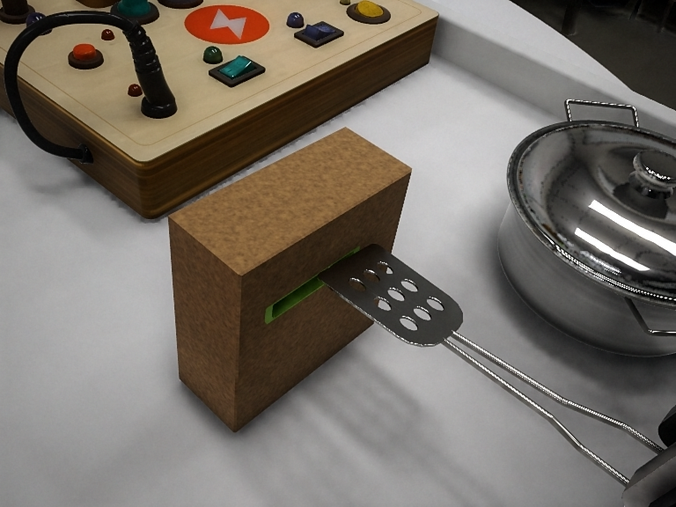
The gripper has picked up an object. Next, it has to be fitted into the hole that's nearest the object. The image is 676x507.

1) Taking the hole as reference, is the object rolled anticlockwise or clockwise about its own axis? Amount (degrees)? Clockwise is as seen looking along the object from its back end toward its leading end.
Clockwise, 8°

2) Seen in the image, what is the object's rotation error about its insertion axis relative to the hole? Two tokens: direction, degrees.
clockwise 8

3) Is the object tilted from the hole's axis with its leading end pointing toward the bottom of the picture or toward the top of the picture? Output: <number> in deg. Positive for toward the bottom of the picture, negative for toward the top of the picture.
+1

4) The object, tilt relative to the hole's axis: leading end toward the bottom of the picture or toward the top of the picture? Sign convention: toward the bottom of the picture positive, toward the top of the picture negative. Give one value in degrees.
+1

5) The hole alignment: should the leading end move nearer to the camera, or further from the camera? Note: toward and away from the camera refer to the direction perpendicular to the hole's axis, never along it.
Nearer

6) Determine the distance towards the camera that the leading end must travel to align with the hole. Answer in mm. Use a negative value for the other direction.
+5.3
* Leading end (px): [345, 258]
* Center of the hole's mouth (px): [314, 283]
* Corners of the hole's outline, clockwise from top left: [272, 304], [354, 250], [351, 265], [271, 320]
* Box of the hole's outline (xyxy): [271, 250, 354, 320]
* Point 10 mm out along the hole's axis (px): [340, 304]

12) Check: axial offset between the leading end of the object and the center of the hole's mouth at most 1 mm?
Yes
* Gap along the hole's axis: 0.4 mm
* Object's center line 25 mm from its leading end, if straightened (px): [413, 309]
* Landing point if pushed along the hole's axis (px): [344, 257]
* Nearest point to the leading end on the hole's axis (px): [315, 284]
